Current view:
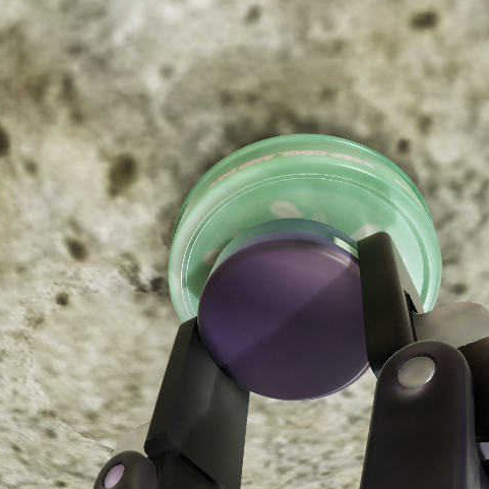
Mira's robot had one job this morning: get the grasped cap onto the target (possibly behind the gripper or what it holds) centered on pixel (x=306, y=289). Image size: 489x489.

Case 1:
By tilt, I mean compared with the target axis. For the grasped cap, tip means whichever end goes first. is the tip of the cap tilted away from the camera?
yes

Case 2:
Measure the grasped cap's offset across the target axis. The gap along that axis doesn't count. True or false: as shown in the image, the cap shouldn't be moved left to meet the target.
True

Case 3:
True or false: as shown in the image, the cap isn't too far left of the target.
False

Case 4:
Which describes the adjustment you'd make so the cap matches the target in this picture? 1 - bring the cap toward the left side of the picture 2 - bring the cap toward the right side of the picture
2

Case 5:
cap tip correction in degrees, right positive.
-4

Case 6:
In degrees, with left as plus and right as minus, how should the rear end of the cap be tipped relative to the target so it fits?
-4°

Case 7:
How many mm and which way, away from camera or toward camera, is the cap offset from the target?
2.7 mm toward the camera.
